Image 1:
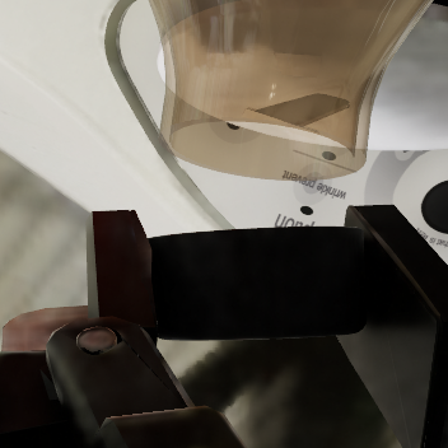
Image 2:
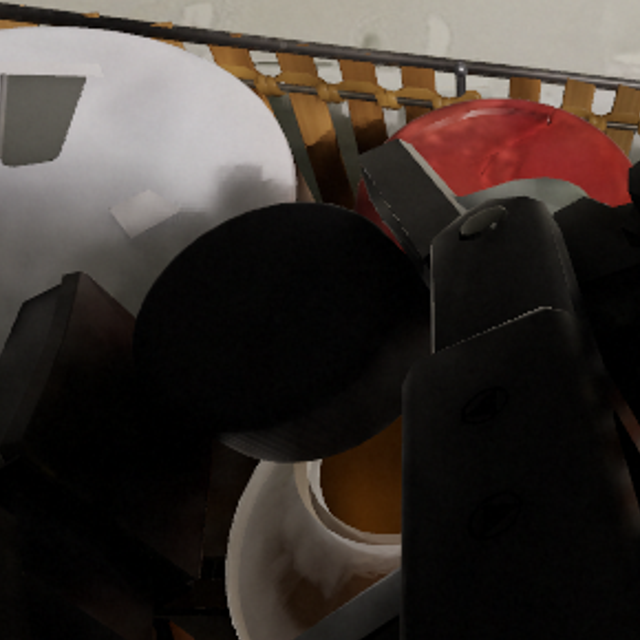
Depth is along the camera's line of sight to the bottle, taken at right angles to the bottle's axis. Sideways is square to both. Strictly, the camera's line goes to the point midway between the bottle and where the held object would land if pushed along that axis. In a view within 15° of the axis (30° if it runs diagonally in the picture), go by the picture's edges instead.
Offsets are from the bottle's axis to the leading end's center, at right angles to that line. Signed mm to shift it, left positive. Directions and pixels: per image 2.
-3 mm
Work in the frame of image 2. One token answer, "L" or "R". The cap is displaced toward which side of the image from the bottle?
L
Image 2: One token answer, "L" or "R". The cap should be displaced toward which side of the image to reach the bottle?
R
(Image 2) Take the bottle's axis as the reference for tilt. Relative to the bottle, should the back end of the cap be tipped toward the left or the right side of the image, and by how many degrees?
Toward the right side, 13 degrees
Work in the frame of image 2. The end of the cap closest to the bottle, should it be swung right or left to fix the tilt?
It should be swung left.
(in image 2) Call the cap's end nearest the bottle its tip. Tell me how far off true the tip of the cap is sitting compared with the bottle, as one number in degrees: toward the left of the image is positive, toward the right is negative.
-13°
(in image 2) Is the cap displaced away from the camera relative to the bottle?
Yes
